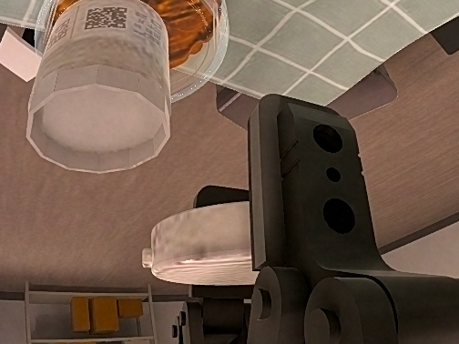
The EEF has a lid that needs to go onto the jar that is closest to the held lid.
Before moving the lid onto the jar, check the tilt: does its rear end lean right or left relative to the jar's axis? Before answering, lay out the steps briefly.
Leading end at (254, 233)
10 mm back along its center line: (256, 270)
If it were straight, that would be at (260, 269)
The difference has a component of 3.3 px left
At about 3.73 px/mm, that's 3.3 / 3.73 = 0.9 mm
Its rear end leans asin(0.9 / 10) = 5° that way, so its leading end points right
=> Left
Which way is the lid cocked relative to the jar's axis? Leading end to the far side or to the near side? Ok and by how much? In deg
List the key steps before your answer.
Leading end at (254, 233)
10 mm back along its center line: (256, 270)
If it were straight, that would be at (260, 269)
The difference has a component of 1.3 px to the far side
At about 1.21 px/mm, that's 1.3 / 1.21 = 1.1 mm
Its rear end leans asin(1.1 / 10) = 6° that way, so its leading end points to the near side
=> Near side, 6°
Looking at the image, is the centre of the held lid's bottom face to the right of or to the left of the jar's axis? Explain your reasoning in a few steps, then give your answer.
Leading end at (254, 233), jar at (97, 135)
Gap along the axis ≈ 40.3 mm
Pushed straight on, it lands at (235, 113)
Its miss has a component of 139.8 px right
Scale that way ≈ 3.13 px/mm
Offset = 139.8 / 3.13 = 44.7 mm
=> Right
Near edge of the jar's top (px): (84, 84)
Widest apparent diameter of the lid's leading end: 205 px
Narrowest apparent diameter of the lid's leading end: 52 px
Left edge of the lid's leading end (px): (151, 233)
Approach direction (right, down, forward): [-0.21, -0.92, 0.34]
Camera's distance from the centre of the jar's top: 12.7 cm
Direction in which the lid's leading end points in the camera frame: [-0.09, -0.96, 0.28]
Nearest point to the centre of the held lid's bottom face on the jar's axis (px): (94, 257)
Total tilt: 8°
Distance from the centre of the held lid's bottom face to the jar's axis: 45.4 mm
